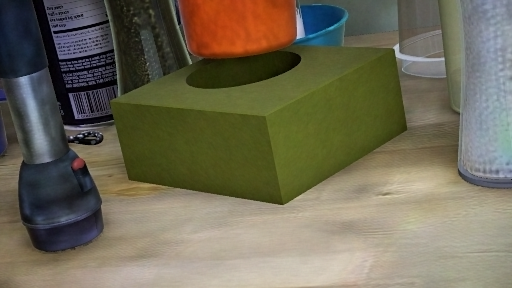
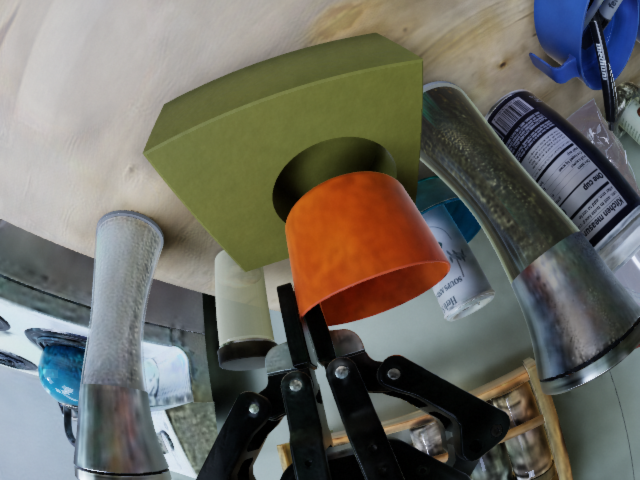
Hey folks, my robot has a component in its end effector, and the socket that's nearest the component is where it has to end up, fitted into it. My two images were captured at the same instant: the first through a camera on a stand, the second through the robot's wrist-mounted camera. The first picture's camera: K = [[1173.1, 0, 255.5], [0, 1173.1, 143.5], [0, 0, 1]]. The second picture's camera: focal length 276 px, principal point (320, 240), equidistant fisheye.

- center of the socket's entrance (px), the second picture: (337, 191)
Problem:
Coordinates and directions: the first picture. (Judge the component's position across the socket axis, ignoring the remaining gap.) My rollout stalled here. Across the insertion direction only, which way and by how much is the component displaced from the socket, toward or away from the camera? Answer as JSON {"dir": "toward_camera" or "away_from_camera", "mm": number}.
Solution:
{"dir": "away_from_camera", "mm": 2.6}
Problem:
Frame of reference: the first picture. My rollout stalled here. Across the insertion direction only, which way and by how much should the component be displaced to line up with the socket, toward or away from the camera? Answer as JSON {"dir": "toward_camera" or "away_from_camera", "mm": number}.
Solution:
{"dir": "toward_camera", "mm": 2.6}
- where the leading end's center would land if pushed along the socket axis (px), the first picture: (247, 67)
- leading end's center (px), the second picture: (344, 210)
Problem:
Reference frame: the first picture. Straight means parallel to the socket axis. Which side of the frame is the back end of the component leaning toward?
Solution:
Right
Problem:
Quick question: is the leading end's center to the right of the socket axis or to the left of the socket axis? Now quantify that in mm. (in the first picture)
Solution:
2.4 mm right
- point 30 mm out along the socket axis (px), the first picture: (233, 20)
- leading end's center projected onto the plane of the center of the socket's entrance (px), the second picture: (338, 195)
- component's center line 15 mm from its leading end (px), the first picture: (240, 24)
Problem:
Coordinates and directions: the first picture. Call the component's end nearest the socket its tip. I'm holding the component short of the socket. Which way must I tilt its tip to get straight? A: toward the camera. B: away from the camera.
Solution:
B
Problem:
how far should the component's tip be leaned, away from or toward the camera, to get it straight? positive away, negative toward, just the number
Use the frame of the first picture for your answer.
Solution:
+5°
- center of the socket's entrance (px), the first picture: (243, 69)
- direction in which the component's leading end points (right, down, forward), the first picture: [0.12, 0.96, 0.24]
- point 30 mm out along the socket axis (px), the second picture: (354, 234)
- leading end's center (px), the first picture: (243, 49)
